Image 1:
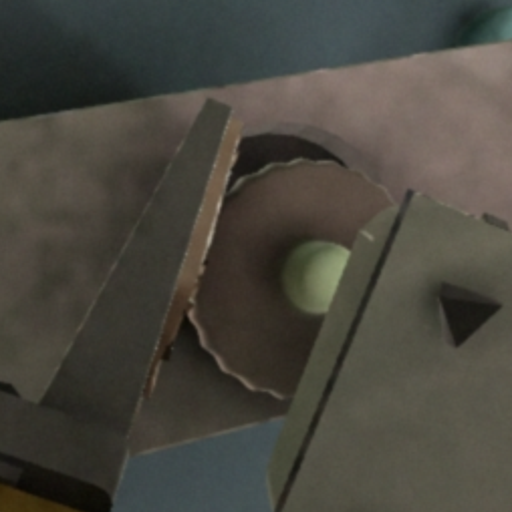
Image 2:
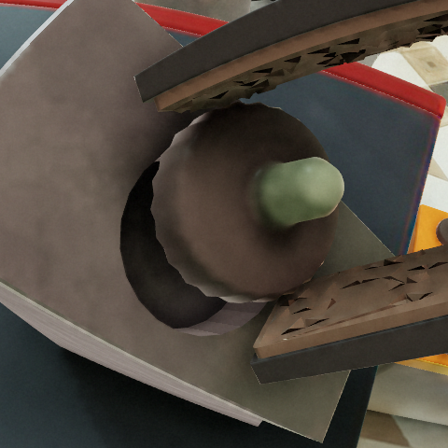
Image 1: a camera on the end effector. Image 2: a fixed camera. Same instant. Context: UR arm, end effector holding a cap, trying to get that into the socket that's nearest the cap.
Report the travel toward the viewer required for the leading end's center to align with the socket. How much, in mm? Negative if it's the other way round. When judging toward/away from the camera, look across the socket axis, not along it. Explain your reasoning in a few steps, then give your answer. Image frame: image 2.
Leading end at x=238, y=205, socket at x=211, y=238
Gap along the axis ≈ 4.4 mm
Pushed straight in, it lands at x=225, y=208
Its miss has a component of 18.6 px away from the viewer
Scale that way ≈ 4.49 px/mm
Offset = 18.6 / 4.49 = 4.1 mm
Answer: 4.1
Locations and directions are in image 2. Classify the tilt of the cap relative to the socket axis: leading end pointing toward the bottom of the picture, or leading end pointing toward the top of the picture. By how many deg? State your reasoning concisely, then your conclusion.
Leading end at x=238, y=205
20 mm back along its center line: x=309, y=188
If it were straight, that would be at x=309, y=190
The difference has a component of 1.8 px toward the top of the picture
At about 6.49 px/mm, that's 1.8 / 6.49 = 0.3 mm
Its tail end leans asin(0.3 / 20) = 1° that way, so its leading end points toward the bottom of the picture
Answer: 1° down
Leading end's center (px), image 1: x=300, y=275
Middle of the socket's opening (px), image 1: x=285, y=235
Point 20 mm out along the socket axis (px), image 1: x=306, y=230
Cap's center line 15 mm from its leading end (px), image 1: x=318, y=276
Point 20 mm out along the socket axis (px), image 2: x=275, y=230
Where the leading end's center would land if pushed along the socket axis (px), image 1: x=295, y=276
